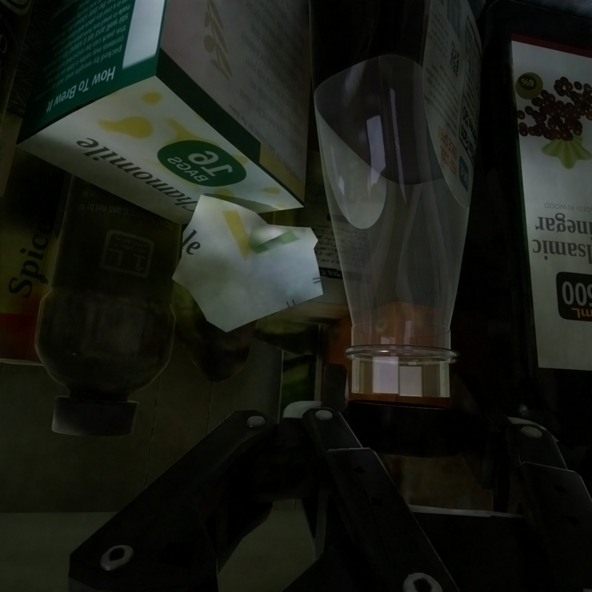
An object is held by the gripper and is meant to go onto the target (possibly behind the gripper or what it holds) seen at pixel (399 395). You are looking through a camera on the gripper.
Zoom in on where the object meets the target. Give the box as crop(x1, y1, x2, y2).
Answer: crop(330, 340, 500, 510)
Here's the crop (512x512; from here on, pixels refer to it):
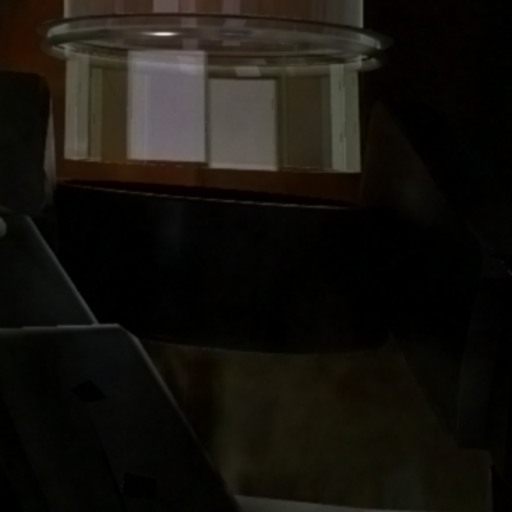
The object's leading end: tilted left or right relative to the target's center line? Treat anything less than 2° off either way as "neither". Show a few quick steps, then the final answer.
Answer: Leading end at (210, 190)
10 mm back along its center line: (209, 277)
If it were straight, that would be at (209, 278)
The difference has a component of 0.5 px left
At about 8.84 px/mm, that's 0.5 / 8.84 = 0.1 mm
Its tail end leans asin(0.1 / 10) = 1° that way, so its leading end points right
Answer: neither
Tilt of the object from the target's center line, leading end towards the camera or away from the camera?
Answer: towards
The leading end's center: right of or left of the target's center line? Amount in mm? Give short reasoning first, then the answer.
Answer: Leading end at (210, 190), target at (208, 167)
Gap along the axis ≈ 2.6 mm
Pushed straight on, it lands at (210, 167)
Its miss has a component of 2.4 px right
Scale that way ≈ 8.76 px/mm
Offset = 2.4 / 8.76 = 0.3 mm
Answer: right, 0.3 mm
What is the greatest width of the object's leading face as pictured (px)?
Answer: 336 px
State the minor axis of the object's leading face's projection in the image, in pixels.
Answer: 17 px
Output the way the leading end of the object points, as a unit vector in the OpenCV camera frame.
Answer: [0.06, -0.98, 0.18]
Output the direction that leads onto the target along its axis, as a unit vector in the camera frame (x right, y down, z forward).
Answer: [0.06, -0.97, 0.23]
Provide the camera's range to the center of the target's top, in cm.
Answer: 16.1 cm
